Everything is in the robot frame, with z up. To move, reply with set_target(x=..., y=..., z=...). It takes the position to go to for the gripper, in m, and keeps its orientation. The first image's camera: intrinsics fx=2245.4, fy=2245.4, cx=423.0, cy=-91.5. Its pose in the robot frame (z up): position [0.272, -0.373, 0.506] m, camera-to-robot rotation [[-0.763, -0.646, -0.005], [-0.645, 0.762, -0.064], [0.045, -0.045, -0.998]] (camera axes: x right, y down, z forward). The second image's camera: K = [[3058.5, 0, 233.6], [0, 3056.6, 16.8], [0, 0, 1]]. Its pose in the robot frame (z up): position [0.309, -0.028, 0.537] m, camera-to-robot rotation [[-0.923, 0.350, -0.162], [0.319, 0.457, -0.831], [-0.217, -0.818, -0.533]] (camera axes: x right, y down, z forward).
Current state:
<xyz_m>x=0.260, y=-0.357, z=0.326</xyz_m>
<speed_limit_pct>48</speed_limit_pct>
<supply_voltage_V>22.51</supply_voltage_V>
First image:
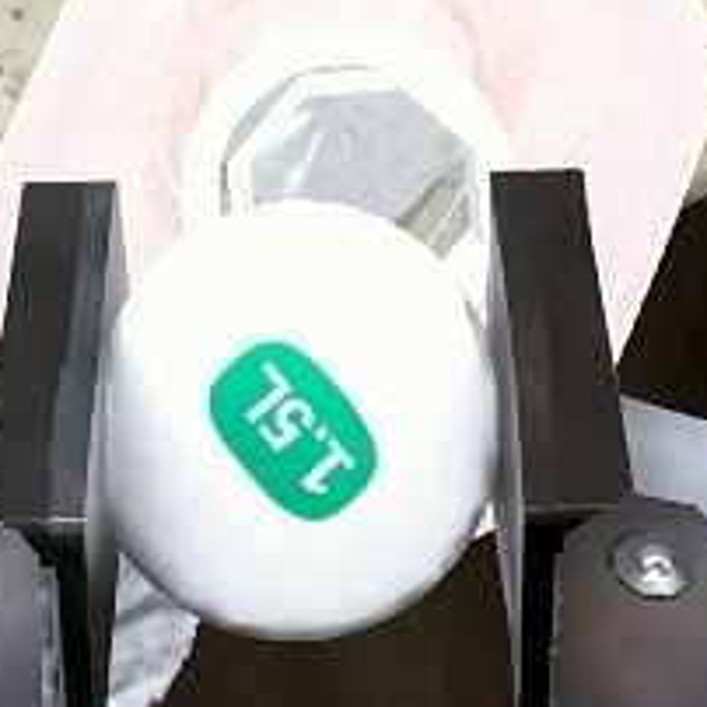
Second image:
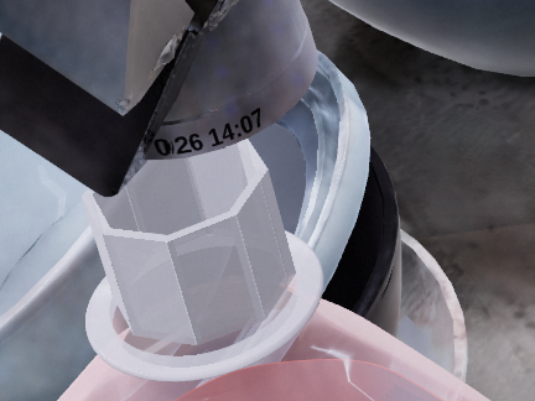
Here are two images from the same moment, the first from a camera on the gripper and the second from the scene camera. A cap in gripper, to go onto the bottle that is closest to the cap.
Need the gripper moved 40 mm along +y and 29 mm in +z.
set_target(x=0.260, y=-0.317, z=0.355)

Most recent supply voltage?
22.51 V
